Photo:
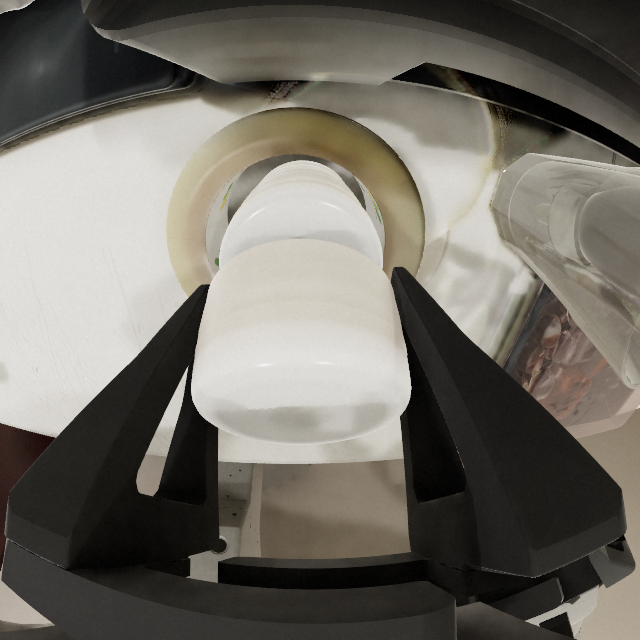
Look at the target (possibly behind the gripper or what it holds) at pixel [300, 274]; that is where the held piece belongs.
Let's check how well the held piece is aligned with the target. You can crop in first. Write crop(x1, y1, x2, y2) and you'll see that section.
crop(100, 160, 440, 500)
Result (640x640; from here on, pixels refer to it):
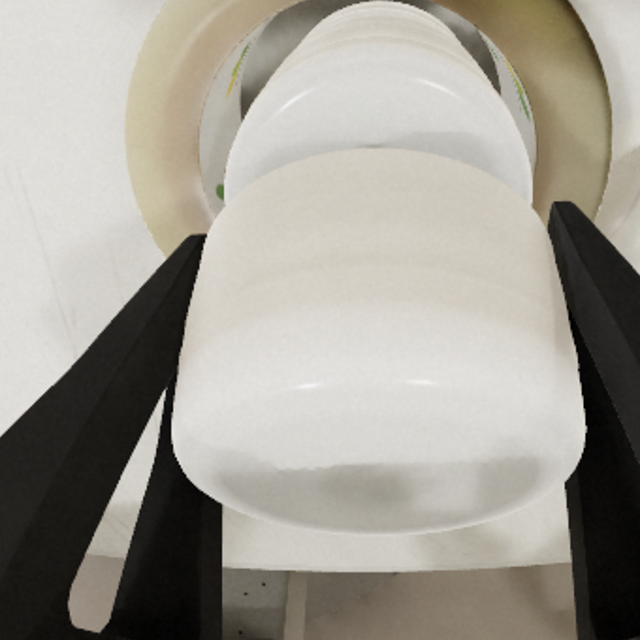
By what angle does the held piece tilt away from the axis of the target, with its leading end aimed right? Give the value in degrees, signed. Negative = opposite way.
0
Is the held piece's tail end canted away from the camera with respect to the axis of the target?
yes
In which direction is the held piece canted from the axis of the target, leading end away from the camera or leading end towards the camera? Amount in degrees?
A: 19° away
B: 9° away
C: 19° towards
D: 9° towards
C
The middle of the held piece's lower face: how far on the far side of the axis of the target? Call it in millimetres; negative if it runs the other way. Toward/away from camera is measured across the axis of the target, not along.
+6.8
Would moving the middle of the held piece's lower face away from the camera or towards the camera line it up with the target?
towards
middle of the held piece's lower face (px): (378, 287)
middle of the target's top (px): (378, 214)
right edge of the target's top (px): (529, 217)
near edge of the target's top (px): (380, 62)
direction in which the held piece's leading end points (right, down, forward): [-0.04, -0.80, 0.60]
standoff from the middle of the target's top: 11.1 mm
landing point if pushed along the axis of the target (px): (378, 251)
